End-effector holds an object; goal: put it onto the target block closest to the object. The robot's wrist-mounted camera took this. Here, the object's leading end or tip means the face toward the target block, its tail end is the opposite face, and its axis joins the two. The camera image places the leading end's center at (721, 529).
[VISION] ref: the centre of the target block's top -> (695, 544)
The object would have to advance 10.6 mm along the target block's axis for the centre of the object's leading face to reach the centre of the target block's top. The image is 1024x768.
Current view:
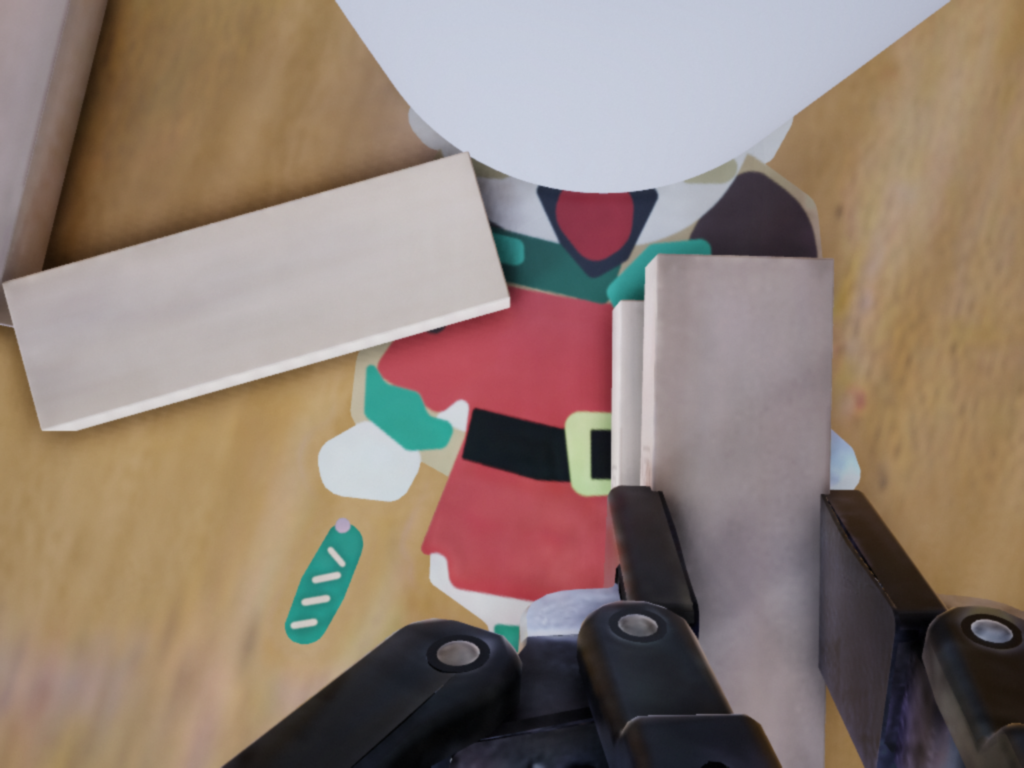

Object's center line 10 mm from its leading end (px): (734, 536)
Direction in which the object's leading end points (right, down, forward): [0.00, 0.02, 1.00]
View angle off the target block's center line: 10°
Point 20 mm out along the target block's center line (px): (718, 557)
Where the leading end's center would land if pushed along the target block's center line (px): (709, 523)
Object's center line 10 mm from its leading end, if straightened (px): (733, 534)
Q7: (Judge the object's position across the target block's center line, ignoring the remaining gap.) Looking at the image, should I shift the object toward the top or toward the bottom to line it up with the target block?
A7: Shift it toward the bottom of the image.
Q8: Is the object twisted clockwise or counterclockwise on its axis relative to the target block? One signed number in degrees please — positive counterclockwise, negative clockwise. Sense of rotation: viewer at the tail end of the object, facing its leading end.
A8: -1
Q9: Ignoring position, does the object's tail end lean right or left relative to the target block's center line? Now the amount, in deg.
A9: 0°
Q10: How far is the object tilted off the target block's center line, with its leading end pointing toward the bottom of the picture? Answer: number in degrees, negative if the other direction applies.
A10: -1
